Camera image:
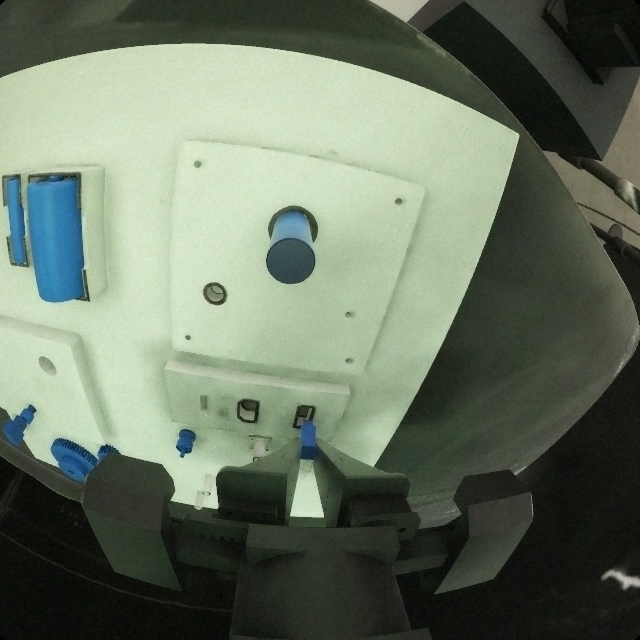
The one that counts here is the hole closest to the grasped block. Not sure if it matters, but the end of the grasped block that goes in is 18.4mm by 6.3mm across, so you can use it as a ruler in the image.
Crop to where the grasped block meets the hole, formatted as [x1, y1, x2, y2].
[250, 390, 350, 490]
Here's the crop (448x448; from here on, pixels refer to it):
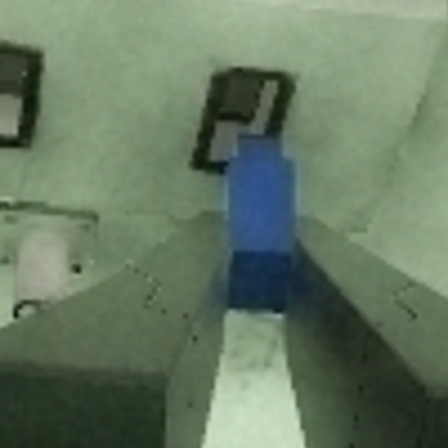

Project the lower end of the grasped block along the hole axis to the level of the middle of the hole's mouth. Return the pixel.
[252, 165]

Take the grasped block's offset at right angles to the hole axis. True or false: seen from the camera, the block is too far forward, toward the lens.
False

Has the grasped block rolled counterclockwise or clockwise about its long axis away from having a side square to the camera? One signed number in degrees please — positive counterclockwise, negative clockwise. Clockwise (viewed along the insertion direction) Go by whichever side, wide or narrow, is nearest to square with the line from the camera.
-7

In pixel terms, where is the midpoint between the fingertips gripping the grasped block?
[263, 235]

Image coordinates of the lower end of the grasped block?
[253, 188]

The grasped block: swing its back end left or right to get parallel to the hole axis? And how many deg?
0 degrees

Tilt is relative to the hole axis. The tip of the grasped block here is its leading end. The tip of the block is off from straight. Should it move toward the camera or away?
toward

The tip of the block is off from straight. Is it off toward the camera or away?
away

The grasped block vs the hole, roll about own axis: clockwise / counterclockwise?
counterclockwise

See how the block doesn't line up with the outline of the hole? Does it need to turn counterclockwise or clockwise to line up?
clockwise

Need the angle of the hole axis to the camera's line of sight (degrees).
49 degrees

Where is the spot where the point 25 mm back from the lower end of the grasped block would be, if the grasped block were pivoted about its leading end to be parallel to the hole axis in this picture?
[262, 327]

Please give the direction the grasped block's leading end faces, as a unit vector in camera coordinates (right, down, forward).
[-0.07, -0.13, 0.99]

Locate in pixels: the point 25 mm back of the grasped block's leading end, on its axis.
[258, 275]

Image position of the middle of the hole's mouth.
[242, 124]

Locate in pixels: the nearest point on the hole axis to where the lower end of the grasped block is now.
[243, 147]
